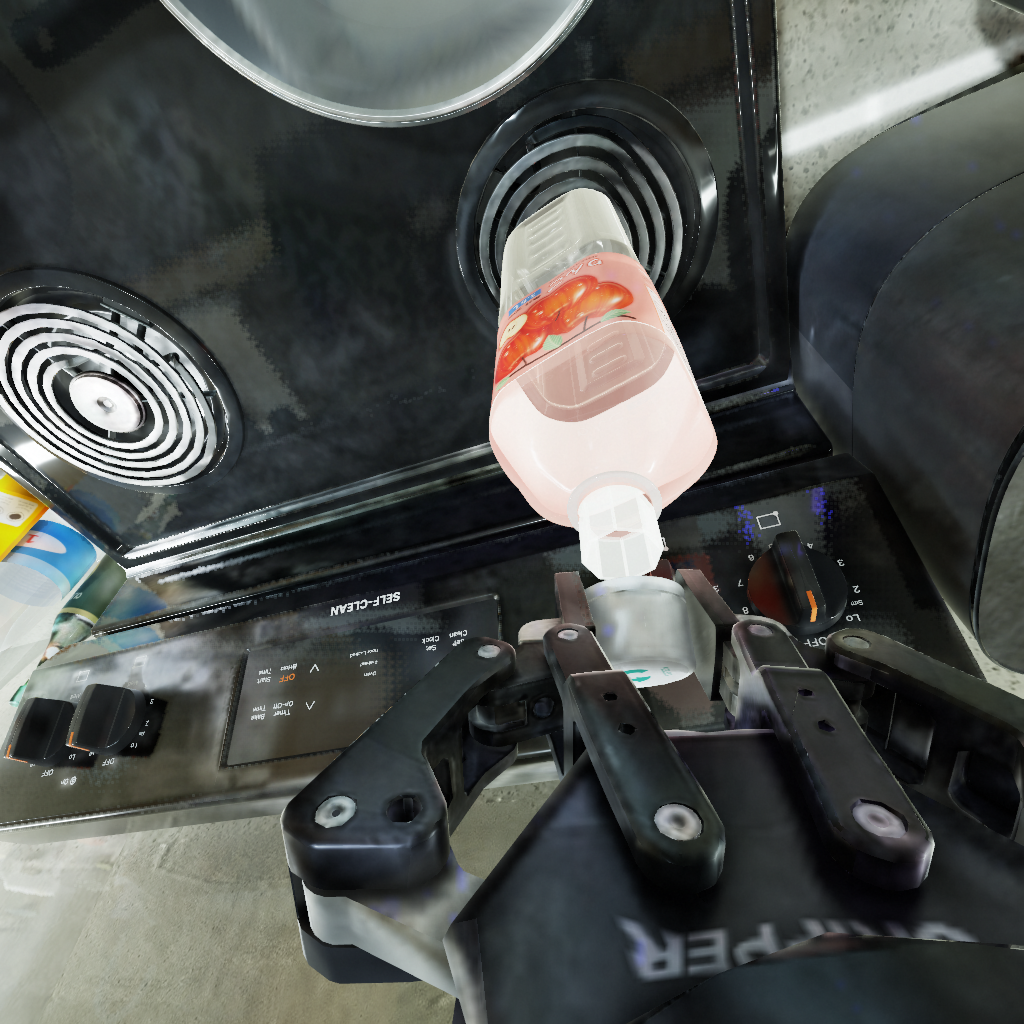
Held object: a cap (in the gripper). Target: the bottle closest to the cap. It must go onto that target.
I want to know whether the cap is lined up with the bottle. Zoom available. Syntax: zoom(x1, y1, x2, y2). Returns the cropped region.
zoom(520, 500, 730, 710)
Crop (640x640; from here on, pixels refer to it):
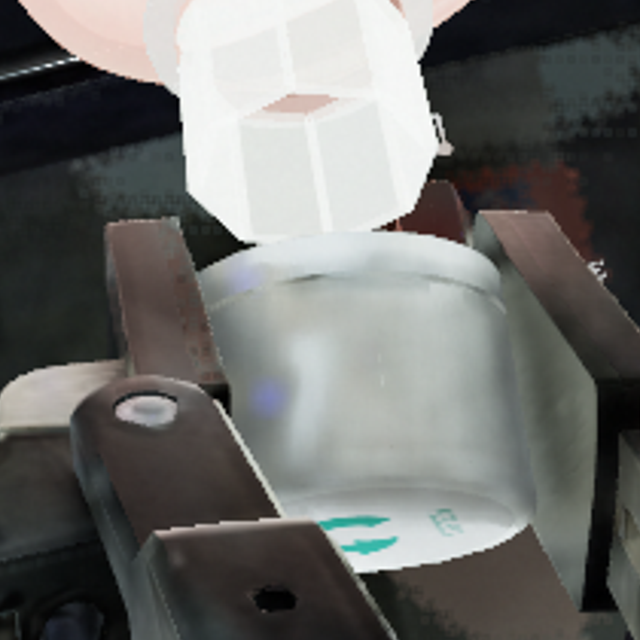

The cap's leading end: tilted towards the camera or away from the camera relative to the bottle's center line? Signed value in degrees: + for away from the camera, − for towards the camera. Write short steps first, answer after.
Leading end at (335, 295)
20 mm back along its center line: (364, 498)
If it were straight, that would be at (366, 473)
The difference has a component of 31.9 px away from the camera
At about 6.06 px/mm, that's 31.9 / 6.06 = 5.3 mm
Its back end leans asin(5.3 / 20) = 15° that way, so its leading end points towards the camera
=> -15
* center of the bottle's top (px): (310, 170)
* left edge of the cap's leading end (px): (175, 313)
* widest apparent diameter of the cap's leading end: 326 px
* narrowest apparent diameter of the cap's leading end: 125 px
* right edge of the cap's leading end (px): (501, 277)
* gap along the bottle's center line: 17.0 mm
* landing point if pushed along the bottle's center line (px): (313, 168)
